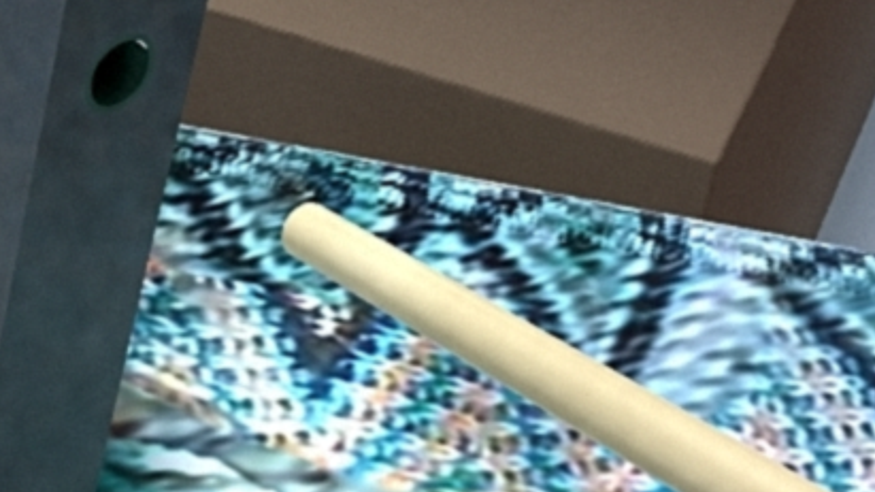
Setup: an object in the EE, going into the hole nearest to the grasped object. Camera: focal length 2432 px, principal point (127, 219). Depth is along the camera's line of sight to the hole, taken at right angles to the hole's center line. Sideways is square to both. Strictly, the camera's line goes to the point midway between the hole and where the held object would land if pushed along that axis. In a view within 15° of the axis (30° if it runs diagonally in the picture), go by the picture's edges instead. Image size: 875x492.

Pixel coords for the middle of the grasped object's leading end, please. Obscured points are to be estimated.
(297, 225)

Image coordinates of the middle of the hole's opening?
(120, 73)

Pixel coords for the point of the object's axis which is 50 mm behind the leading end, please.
(650, 432)

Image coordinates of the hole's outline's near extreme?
(101, 58)

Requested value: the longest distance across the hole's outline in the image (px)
76 px

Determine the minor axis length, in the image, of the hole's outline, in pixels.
46 px

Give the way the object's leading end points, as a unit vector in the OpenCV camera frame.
[-0.58, -0.37, 0.72]

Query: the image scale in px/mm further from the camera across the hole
5.5

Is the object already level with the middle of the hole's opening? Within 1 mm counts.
no

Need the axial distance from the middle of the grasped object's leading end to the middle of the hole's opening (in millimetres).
30 mm

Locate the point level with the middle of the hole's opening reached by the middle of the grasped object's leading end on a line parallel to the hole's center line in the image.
(119, 88)

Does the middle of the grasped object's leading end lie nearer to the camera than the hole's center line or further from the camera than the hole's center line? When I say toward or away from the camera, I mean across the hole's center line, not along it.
further

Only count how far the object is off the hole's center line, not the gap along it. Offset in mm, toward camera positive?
-2 mm

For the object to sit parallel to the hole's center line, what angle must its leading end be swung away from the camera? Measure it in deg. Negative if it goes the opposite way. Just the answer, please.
-11
